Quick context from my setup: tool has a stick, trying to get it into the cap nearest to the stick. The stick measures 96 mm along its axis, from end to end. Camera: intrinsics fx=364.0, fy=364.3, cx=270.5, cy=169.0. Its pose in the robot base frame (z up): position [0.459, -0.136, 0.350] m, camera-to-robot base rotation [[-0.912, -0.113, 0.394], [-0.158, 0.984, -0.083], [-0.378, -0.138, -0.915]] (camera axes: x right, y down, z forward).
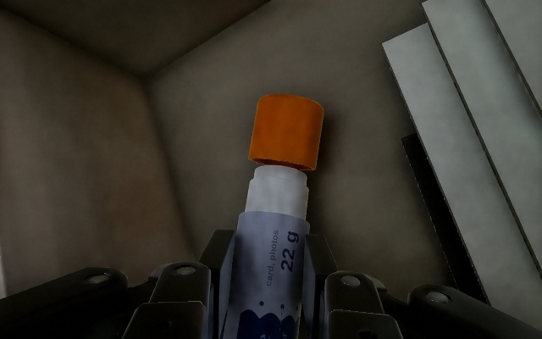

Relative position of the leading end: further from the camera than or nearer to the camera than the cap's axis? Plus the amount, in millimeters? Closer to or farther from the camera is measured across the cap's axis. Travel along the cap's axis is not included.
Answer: Unclear from this view: somewhere between 9.0 mm nearer and 8.0 mm further. I'd look again from closer, or from another side.
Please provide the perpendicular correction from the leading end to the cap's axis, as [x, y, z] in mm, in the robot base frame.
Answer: [0.3, 0.0, 0.0]
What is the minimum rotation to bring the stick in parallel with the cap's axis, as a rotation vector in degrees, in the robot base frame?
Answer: [-13, 0, -6]
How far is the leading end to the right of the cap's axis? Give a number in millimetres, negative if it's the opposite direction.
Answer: +0.3
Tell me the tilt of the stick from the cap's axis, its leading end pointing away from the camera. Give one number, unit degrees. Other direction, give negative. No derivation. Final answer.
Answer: +15
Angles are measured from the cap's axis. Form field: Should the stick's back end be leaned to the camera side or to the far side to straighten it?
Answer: The back end should be leaned 15° to the far side.
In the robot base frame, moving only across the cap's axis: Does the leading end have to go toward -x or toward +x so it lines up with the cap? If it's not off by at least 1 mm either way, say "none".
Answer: none
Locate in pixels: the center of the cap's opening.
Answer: (281, 164)
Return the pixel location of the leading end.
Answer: (280, 174)
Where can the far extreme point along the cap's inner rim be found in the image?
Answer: (281, 167)
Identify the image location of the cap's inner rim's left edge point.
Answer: (251, 159)
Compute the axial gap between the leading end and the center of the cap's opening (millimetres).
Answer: 4.1
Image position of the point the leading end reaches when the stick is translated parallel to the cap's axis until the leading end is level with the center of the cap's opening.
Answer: (282, 164)
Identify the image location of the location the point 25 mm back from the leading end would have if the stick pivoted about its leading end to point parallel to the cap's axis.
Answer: (270, 238)
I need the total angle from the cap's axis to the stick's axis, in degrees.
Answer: 15
